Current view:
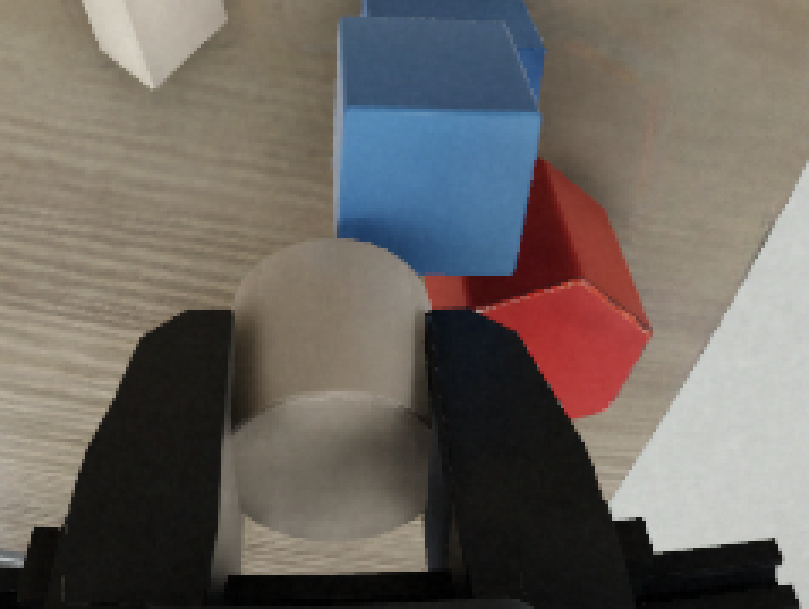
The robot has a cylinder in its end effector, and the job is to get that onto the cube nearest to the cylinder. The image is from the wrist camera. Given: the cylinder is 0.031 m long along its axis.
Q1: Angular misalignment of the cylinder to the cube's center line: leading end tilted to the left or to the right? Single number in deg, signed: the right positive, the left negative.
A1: 0

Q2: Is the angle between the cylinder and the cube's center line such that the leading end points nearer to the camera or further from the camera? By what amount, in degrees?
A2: Further, 1°

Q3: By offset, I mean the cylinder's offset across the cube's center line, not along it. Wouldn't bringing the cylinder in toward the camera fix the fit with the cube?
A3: Yes

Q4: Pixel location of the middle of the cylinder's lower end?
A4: [331, 315]

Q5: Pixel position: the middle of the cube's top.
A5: [435, 198]

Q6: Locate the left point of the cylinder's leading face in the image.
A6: [233, 323]

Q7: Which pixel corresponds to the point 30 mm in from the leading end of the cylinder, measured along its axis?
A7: [333, 471]

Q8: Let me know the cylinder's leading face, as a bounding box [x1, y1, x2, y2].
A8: [232, 234, 429, 385]

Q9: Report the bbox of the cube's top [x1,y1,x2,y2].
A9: [333, 106, 545, 278]

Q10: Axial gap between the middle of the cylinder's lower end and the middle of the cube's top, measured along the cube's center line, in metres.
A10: 0.0045 m

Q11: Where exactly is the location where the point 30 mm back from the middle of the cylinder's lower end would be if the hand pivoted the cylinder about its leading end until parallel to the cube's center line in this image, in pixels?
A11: [334, 475]

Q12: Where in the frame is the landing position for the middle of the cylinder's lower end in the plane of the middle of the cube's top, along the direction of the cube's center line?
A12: [331, 295]
